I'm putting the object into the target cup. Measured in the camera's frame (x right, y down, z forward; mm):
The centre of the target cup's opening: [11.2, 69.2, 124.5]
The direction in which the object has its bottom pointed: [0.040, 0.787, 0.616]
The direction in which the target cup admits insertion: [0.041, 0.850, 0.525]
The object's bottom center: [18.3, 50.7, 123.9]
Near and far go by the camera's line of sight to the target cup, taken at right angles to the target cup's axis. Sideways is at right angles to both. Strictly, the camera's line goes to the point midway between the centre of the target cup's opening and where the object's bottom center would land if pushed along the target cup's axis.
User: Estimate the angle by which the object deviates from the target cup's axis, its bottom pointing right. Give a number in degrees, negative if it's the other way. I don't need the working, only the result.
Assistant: -1
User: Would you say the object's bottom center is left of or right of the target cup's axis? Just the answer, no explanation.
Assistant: Right
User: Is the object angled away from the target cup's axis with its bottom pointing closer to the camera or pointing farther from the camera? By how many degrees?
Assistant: 6° farther
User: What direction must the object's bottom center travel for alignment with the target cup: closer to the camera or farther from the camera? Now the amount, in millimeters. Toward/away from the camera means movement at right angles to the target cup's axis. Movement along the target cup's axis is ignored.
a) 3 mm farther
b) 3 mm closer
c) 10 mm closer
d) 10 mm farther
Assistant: c
